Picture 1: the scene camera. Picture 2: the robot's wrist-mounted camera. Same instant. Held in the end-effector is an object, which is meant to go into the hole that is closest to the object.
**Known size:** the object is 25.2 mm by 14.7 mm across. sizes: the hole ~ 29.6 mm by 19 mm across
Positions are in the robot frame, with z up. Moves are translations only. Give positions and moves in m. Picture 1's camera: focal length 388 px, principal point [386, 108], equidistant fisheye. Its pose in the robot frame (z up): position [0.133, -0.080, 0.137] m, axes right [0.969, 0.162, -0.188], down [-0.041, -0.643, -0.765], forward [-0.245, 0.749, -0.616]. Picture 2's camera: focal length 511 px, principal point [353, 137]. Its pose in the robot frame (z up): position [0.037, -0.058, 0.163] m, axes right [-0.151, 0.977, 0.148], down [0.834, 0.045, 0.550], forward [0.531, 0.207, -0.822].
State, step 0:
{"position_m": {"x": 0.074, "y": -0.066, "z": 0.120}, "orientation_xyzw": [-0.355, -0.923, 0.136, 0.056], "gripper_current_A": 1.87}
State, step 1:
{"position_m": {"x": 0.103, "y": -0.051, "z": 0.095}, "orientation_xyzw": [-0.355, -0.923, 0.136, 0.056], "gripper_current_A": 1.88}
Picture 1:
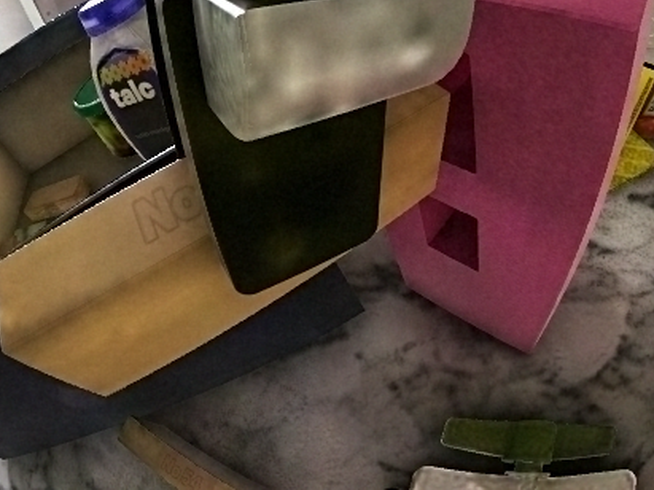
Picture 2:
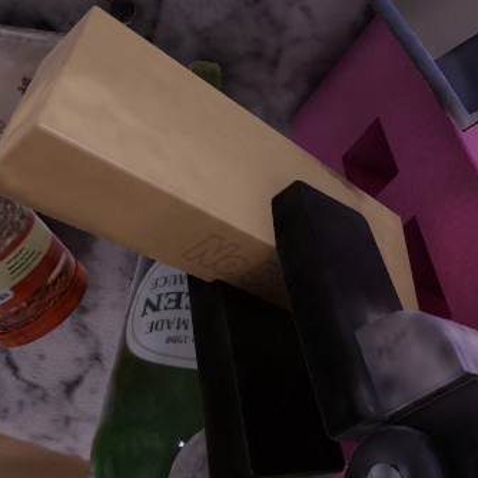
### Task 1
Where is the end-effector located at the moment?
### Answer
{"x": 0.103, "y": -0.051, "z": 0.095}
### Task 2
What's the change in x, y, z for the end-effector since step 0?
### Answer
{"x": 0.029, "y": 0.015, "z": -0.025}
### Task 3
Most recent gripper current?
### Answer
1.88 A
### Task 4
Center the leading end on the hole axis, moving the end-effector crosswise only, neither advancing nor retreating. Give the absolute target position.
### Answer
{"x": 0.103, "y": -0.051, "z": 0.095}
